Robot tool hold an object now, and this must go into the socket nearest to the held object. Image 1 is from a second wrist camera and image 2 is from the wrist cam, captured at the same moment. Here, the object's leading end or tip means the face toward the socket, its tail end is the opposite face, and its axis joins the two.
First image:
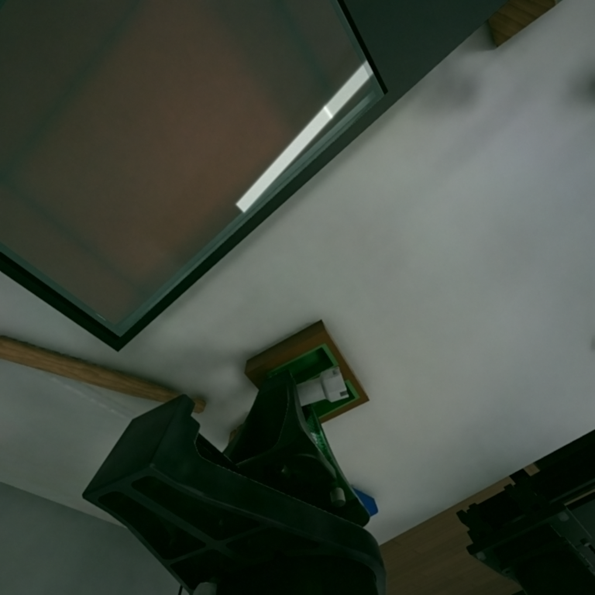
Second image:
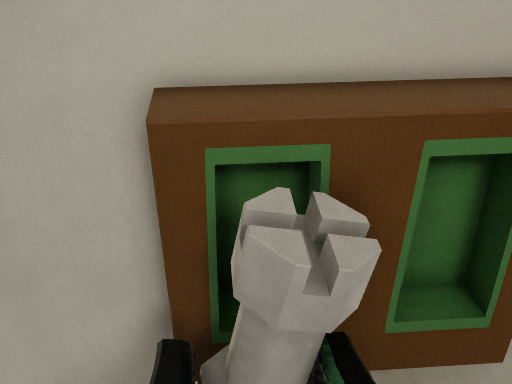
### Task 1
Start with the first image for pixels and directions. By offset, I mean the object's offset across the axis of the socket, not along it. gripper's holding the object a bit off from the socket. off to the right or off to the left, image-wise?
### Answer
to the right
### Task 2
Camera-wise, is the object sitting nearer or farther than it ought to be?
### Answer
nearer
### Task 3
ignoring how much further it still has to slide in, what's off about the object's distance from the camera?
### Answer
it's too close
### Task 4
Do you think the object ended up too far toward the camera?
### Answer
Yes
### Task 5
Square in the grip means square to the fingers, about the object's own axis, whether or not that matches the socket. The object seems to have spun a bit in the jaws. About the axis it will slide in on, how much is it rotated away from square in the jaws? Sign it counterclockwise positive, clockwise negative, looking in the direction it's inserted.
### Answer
-10°
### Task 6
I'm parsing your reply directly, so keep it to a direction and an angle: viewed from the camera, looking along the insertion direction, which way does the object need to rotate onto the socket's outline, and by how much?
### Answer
counterclockwise 12°
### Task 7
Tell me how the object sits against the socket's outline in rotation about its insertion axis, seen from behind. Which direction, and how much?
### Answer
Clockwise, 12 degrees
